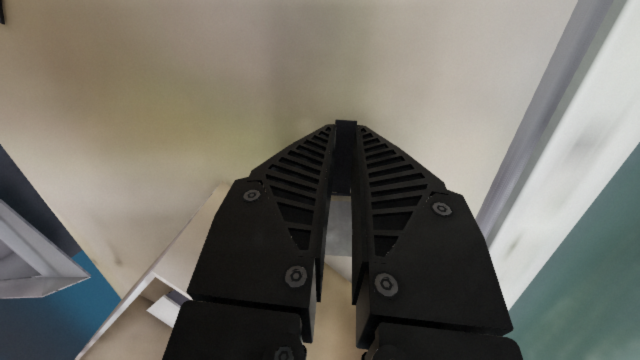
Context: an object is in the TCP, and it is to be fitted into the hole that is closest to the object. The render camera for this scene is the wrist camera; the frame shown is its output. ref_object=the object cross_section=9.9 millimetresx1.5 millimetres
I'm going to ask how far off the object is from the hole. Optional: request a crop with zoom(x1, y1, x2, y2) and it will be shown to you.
zoom(290, 120, 390, 220)
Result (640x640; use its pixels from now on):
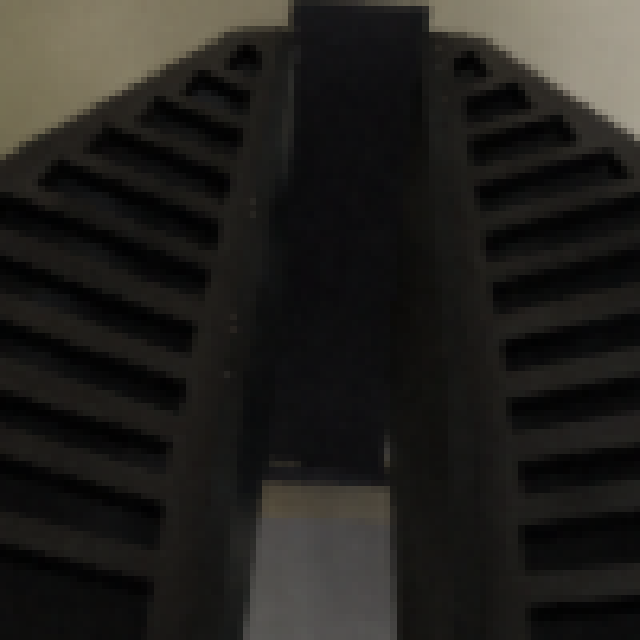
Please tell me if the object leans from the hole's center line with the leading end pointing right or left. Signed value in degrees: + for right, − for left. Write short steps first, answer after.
Leading end at [326, 464]
30 mm back along its center line: [352, 110]
If it were straight, that would be at [348, 117]
The difference has a component of 3.4 px right
At about 13.67 px/mm, that's 3.4 / 13.67 = 0.2 mm
Its back end leans asin(0.2 / 30) = 0° that way
Answer: 0
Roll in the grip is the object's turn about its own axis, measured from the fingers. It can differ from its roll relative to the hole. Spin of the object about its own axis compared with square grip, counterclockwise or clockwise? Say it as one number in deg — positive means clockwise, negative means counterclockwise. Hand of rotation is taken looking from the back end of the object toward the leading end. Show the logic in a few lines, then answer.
Across its leading end, its midline runs from [268, 456] to [385, 473]
Square in the fingers, that would run from [267, 460] to [385, 468]
So it's rolled about 9° clockwise
Answer: +9
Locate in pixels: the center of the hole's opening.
[323, 475]
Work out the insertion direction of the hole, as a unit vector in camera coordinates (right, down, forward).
[-0.01, 0.87, 0.49]
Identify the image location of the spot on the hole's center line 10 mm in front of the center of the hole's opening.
[329, 371]
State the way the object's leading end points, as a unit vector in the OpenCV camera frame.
[-0.02, 0.90, 0.43]
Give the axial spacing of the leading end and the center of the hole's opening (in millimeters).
1.3
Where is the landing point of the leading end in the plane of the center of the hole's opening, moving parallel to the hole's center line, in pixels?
[325, 478]
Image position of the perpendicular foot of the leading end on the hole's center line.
[324, 462]
